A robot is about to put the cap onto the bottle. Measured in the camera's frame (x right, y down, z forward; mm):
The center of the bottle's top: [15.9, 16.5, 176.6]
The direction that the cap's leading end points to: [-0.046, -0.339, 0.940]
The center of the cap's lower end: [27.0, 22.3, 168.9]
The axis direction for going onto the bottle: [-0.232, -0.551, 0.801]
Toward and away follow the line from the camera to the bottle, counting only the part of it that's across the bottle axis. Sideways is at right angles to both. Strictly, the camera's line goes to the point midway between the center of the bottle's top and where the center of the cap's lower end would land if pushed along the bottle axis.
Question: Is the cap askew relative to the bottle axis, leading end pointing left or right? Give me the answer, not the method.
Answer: right

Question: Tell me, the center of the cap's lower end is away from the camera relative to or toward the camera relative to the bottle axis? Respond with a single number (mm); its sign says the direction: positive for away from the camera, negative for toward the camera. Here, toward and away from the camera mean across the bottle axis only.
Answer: 4

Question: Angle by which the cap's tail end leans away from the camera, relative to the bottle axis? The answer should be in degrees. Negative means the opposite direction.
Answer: -18

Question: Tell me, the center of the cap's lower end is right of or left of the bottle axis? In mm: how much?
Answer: right, 8 mm
